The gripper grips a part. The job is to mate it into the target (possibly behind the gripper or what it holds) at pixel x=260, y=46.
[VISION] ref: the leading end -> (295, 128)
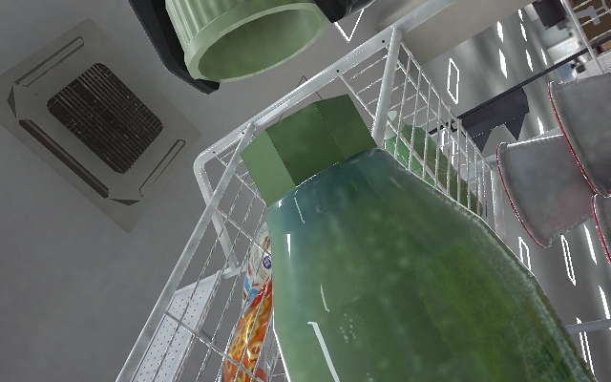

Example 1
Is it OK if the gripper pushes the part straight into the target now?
Not yet. Swing the part's back end 5° to the left, pivoting on its leading end. Then guide it straight in.
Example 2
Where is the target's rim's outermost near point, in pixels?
(248, 19)
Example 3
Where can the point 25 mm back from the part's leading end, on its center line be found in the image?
(353, 232)
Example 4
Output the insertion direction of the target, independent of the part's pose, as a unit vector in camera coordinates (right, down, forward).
[-0.40, -0.91, 0.07]
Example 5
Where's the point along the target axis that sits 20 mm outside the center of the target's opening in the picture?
(297, 131)
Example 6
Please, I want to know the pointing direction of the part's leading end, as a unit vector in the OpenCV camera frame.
[-0.48, -0.87, 0.10]
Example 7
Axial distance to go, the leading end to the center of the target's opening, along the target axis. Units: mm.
19 mm
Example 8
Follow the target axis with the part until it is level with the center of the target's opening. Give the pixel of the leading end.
(259, 46)
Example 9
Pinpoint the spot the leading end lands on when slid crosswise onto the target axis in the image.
(295, 128)
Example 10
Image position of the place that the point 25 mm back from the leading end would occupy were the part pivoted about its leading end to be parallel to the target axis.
(343, 237)
